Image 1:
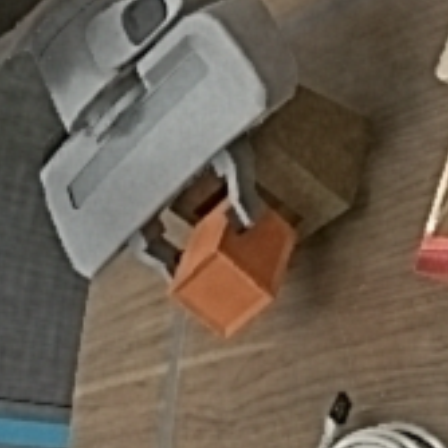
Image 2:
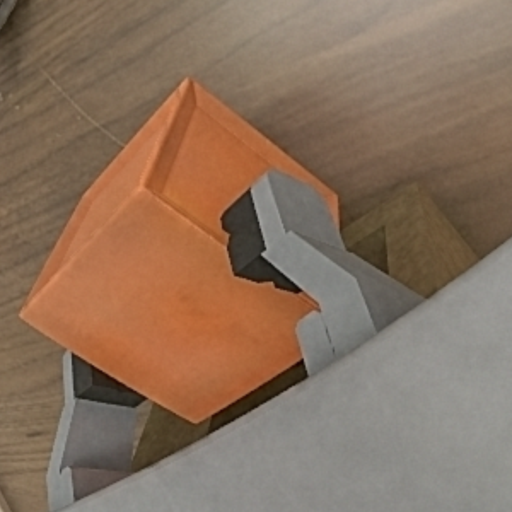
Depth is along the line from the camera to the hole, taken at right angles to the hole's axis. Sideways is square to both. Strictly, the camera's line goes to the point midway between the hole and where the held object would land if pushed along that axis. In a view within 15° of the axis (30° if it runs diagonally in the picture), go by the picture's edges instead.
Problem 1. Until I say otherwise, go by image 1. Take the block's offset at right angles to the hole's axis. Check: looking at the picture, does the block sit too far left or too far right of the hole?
Too far right
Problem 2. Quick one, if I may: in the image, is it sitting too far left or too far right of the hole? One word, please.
right
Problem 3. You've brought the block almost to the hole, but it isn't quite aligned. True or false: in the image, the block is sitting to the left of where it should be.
False
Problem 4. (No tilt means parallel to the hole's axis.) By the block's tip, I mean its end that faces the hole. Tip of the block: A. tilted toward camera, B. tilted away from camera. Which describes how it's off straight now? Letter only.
B
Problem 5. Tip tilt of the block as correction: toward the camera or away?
As correction, the tip should be tilted 9° toward the camera.
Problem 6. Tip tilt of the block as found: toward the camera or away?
As found, the tip is tilted 9° away from the camera.
